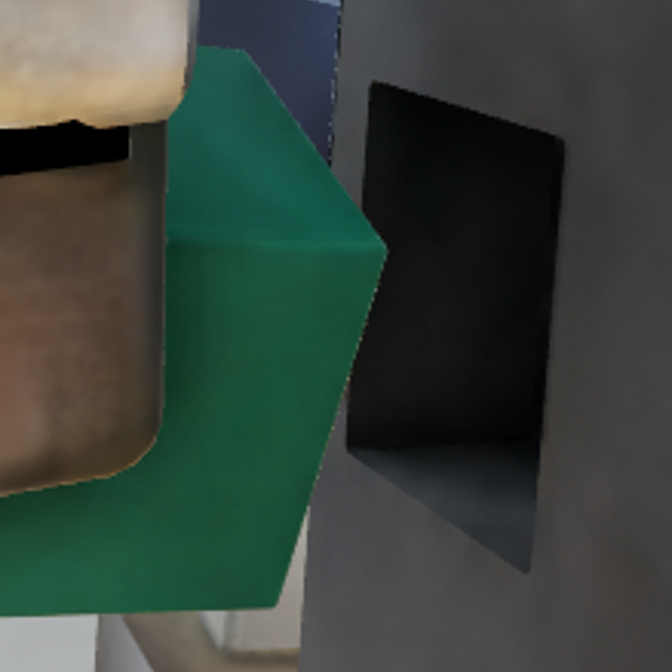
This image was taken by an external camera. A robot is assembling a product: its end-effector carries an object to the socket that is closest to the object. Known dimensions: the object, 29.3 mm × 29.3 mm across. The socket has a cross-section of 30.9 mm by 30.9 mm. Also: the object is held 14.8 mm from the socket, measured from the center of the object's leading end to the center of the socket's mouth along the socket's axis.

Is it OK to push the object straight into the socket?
No. Tilt the object's back end 4° toward the bottom of the picture, pivoting on its leading end. Turn it 19° anticlockwise, as seen from its back end. Then guide it straight in.

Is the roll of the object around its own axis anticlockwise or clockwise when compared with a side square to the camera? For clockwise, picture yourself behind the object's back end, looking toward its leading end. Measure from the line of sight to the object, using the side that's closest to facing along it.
clockwise

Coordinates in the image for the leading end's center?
(263, 319)

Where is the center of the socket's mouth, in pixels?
(444, 310)

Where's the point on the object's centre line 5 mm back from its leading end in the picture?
(198, 316)

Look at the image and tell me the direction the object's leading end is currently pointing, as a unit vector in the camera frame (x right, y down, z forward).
[0.89, 0.07, 0.45]

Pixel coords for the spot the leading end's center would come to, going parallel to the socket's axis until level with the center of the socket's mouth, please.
(445, 311)
